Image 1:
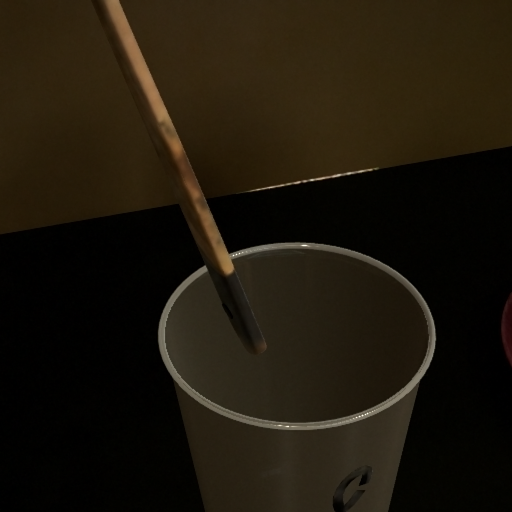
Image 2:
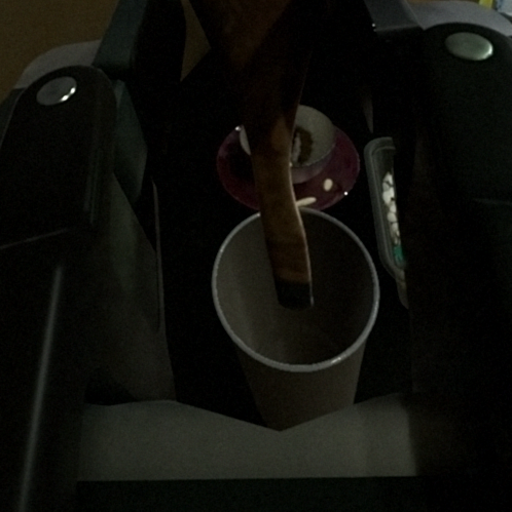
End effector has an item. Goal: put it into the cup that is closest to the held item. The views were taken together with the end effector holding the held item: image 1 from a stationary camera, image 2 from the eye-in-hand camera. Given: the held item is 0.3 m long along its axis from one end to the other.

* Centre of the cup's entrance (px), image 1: (296, 324)
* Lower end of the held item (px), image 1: (254, 346)
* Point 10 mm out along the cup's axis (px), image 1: (296, 302)
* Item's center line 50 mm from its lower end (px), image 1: (213, 248)
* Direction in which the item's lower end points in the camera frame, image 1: [0.25, 0.67, 0.70]
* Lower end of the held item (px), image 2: (297, 305)
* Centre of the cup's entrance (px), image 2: (292, 273)
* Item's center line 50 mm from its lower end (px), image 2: (294, 272)
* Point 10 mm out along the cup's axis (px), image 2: (291, 262)
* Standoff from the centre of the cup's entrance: 1 mm
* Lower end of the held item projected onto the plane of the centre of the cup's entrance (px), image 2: (297, 306)
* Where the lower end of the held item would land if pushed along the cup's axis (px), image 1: (254, 348)

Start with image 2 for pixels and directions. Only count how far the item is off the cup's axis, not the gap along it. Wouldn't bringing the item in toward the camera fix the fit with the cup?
No

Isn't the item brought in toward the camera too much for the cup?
Yes

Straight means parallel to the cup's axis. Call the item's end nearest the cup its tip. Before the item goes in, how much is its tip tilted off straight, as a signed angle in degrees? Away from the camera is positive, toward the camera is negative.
+15.7°

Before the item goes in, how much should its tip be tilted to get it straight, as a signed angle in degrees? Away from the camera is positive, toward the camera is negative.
-15.7°

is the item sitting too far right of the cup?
yes

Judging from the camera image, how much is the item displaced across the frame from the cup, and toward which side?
2 mm toward the right

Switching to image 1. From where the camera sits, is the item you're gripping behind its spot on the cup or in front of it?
In front

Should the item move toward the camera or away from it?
away
